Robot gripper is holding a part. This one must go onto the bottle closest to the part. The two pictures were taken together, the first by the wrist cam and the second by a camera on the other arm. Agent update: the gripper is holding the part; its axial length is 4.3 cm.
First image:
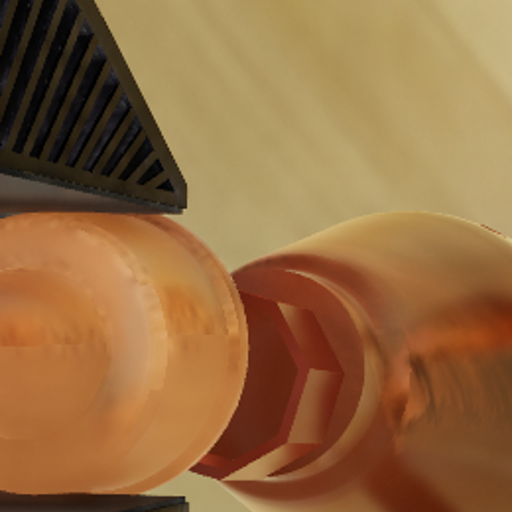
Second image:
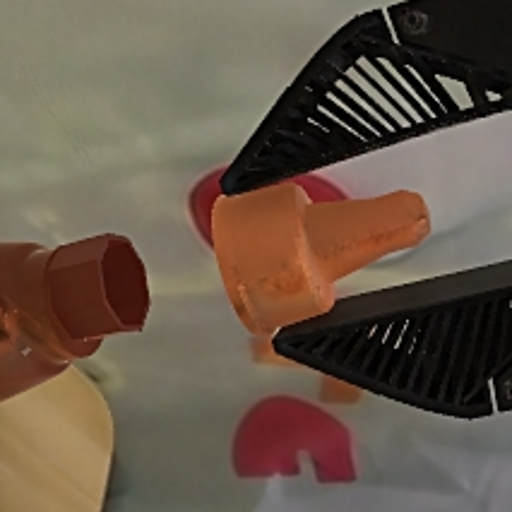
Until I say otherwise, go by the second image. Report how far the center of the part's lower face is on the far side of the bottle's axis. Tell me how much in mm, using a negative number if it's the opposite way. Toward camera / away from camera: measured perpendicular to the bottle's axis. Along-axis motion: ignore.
0
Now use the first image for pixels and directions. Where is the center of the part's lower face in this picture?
(110, 350)
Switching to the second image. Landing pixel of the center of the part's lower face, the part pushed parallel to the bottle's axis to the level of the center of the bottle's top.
(128, 290)
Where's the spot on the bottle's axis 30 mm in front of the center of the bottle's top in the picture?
(243, 257)
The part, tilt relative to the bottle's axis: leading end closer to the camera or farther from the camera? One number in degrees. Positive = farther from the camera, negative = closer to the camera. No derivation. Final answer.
-1
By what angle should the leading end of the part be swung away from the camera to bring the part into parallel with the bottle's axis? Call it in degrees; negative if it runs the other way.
1
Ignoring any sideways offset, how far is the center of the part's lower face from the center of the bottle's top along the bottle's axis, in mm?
29 mm
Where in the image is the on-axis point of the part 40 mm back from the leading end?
(417, 216)
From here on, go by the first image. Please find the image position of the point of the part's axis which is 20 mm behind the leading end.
(15, 351)
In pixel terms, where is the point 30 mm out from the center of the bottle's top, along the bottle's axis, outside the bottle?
(106, 367)
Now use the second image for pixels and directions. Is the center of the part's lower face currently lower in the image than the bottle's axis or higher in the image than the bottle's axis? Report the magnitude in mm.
lower, 2 mm
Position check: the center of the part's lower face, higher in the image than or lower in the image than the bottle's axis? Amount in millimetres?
lower, 2 mm
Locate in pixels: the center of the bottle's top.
(125, 282)
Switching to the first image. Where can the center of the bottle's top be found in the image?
(213, 380)
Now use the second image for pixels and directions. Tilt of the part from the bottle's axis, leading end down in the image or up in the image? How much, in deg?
down, 4°
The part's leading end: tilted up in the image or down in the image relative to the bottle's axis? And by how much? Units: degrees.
down, 4°
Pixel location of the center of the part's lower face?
(241, 266)
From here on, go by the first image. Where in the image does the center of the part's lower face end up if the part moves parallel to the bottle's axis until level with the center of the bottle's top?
(212, 365)
